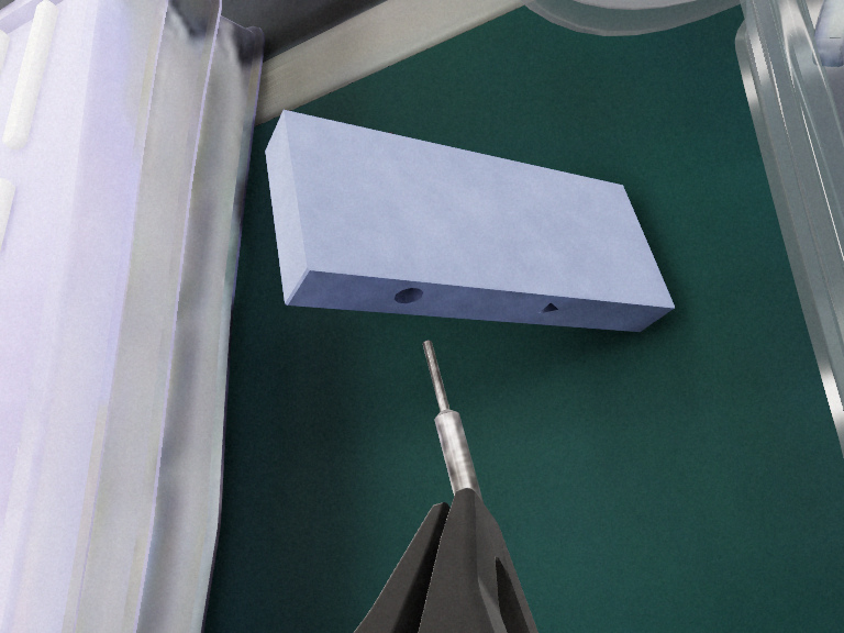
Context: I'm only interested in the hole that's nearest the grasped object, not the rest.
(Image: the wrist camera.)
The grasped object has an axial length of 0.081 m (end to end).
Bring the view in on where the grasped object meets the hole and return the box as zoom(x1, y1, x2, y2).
zoom(270, 180, 550, 460)
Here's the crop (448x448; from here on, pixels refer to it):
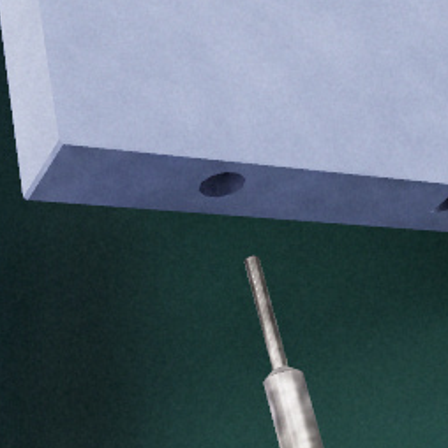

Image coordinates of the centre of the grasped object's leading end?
[250, 257]

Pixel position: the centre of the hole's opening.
[222, 184]

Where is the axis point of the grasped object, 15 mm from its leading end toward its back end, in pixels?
[275, 350]

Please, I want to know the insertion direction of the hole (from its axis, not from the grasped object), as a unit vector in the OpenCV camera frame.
[-0.20, -0.87, 0.46]

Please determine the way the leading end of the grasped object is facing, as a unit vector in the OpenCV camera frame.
[-0.24, -0.90, 0.37]

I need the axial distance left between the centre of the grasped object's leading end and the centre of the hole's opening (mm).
15.9 mm

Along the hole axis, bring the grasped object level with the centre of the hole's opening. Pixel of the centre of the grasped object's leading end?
[230, 168]

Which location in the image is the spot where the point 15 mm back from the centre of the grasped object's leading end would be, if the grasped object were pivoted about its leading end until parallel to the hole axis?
[272, 348]

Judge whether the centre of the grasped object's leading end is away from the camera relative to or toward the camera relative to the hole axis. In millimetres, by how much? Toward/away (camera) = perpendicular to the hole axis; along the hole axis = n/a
Toward, 4.7 mm

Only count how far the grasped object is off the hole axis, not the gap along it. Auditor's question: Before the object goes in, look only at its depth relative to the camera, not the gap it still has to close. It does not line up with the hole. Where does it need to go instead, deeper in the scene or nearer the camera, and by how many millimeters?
Deeper in the scene, 4.7 mm

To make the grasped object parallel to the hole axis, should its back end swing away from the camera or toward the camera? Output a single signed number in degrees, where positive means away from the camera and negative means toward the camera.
-5

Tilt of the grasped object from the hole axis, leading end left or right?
Left

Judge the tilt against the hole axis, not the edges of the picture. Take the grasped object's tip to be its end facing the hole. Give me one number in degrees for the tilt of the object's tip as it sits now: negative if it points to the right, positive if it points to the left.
+2°
